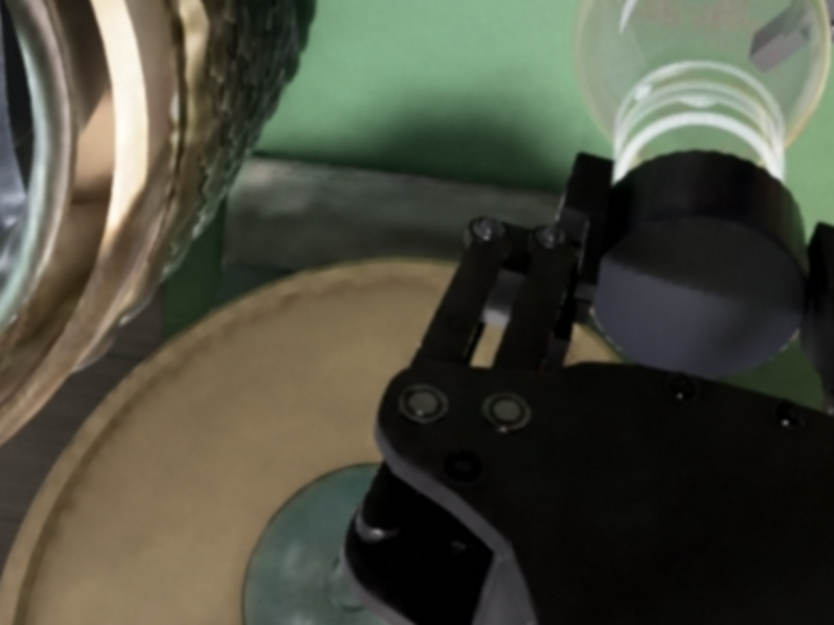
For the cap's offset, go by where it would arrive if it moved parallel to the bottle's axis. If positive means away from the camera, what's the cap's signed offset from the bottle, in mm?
+6 mm

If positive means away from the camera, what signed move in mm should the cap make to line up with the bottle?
-6 mm

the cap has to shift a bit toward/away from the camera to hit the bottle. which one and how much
toward, 6 mm

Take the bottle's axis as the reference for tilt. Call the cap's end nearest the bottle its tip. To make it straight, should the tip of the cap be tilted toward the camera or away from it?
The tip should be tilted 5° away from the camera.

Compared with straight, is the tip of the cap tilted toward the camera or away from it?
The tip is tilted 5° toward the camera.

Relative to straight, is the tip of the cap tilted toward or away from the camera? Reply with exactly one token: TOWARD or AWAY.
TOWARD
